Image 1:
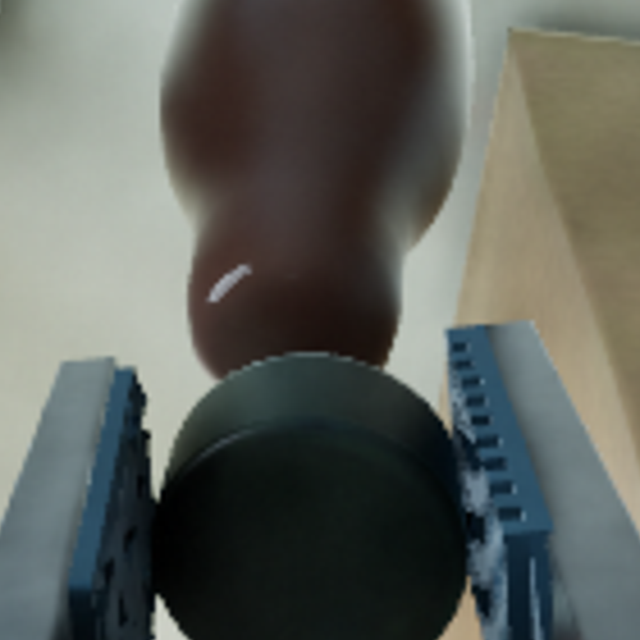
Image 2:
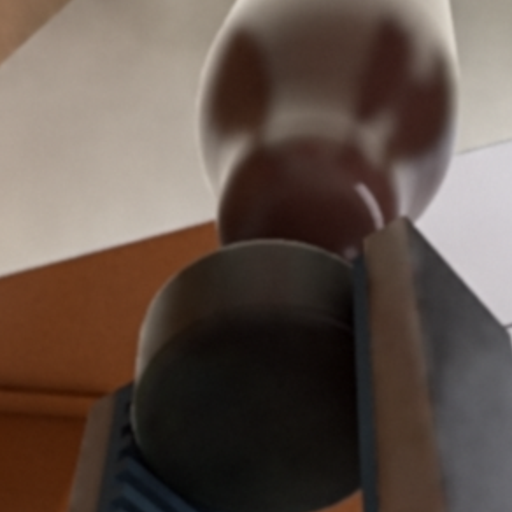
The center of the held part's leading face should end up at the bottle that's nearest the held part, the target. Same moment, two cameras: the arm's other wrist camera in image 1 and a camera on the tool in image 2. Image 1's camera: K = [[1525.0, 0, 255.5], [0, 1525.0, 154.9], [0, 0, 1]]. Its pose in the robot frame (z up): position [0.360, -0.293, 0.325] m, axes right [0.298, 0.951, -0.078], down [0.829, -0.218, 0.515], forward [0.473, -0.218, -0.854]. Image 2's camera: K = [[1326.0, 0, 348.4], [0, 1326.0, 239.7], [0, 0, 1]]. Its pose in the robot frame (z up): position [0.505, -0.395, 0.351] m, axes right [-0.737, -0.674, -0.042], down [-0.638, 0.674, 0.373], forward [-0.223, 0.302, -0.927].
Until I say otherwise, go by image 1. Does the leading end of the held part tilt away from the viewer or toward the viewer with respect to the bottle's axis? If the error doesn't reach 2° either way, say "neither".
Away
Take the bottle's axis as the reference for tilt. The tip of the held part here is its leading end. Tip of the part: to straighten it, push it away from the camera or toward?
Toward
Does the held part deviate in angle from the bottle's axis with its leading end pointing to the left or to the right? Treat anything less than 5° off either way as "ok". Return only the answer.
ok
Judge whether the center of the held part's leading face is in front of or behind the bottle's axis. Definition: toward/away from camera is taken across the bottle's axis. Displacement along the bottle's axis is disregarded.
In front
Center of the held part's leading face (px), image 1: (315, 483)
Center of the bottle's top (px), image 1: (289, 349)
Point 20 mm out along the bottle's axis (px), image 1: (279, 461)
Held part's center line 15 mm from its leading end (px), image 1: (306, 565)
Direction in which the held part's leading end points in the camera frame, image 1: [0.09, -0.33, 0.94]
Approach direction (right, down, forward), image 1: [0.08, -0.51, 0.85]
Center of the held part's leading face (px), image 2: (268, 346)
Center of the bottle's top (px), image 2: (303, 243)
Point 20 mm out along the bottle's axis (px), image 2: (292, 303)
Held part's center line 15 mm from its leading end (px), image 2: (270, 423)
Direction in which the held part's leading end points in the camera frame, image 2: [-0.07, -0.52, 0.85]
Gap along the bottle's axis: 25.0 mm
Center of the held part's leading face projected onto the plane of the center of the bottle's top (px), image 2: (285, 267)
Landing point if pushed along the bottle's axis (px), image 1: (324, 338)
